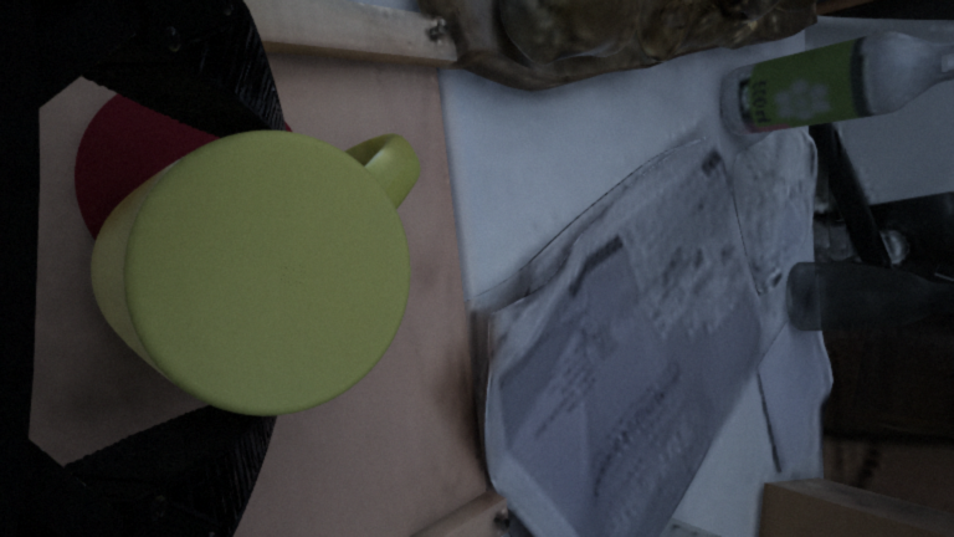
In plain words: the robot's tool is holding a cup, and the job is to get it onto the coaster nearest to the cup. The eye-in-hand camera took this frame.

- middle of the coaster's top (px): [209, 187]
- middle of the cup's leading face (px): [206, 269]
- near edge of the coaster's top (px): [75, 195]
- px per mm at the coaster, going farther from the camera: 2.5
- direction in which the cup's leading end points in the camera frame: [-0.62, -0.02, 0.78]
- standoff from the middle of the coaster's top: 3.6 mm
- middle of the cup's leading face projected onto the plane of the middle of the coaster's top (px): [203, 269]
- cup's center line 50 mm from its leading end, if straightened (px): [252, 272]
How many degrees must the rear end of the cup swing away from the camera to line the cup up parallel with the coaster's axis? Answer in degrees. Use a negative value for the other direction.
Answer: 3
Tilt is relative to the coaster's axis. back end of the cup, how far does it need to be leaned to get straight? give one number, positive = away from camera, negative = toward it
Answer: +3°
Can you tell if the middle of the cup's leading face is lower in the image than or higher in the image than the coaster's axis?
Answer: lower
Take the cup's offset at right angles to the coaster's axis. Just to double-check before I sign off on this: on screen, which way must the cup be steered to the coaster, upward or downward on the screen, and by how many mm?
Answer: Upward, 33.0 mm
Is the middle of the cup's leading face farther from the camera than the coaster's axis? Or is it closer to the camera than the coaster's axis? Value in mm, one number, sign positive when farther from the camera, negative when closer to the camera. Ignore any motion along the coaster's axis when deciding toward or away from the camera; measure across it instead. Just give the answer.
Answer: -7.1
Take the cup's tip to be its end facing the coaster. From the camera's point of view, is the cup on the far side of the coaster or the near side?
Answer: The near side
